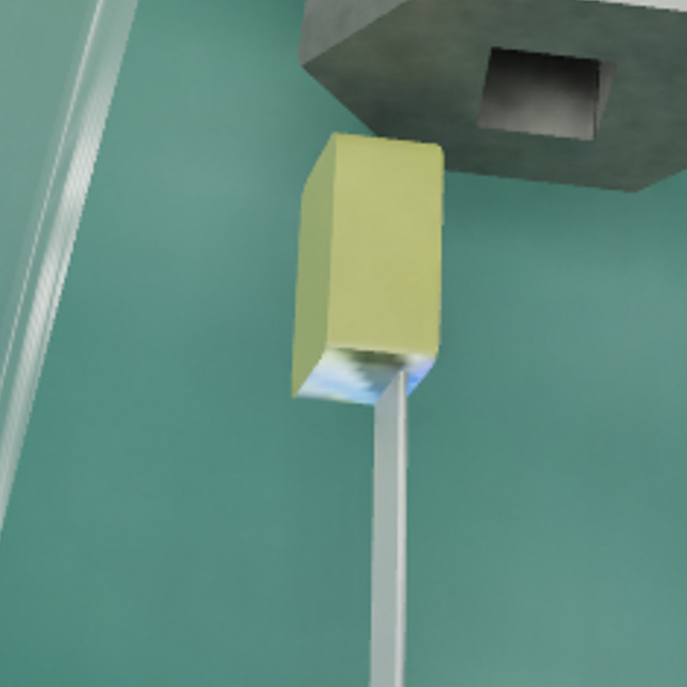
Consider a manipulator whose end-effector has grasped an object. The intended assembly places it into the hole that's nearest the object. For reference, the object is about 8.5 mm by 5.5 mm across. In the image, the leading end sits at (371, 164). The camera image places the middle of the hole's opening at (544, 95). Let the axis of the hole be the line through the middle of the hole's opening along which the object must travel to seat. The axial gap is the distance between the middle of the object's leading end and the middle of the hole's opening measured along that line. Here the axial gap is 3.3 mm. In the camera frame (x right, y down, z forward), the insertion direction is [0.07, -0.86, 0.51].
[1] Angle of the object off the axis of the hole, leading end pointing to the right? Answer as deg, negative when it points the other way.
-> -5

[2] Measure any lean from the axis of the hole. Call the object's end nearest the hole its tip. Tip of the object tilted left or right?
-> Left

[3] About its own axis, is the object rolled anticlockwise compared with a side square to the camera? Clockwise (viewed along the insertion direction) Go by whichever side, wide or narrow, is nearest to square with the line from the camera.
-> No

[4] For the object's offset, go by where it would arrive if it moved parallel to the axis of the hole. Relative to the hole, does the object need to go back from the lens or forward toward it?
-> Forward toward the lens, 3.3 mm.

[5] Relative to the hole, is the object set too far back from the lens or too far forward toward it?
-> Too far back from the lens, 3.3 mm.

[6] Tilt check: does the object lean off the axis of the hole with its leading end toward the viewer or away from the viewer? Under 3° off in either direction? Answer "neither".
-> neither

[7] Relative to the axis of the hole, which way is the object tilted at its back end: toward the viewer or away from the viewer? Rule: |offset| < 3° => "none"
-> none

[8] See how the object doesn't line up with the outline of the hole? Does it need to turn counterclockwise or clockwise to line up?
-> counterclockwise

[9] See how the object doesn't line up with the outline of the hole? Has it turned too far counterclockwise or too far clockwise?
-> clockwise

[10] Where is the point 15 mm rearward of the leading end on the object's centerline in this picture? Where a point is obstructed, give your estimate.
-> (360, 453)

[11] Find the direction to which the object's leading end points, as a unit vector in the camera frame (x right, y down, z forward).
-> [-0.01, -0.87, 0.49]

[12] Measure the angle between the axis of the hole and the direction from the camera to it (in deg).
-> 64

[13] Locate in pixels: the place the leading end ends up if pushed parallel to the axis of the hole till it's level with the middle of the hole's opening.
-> (379, 106)
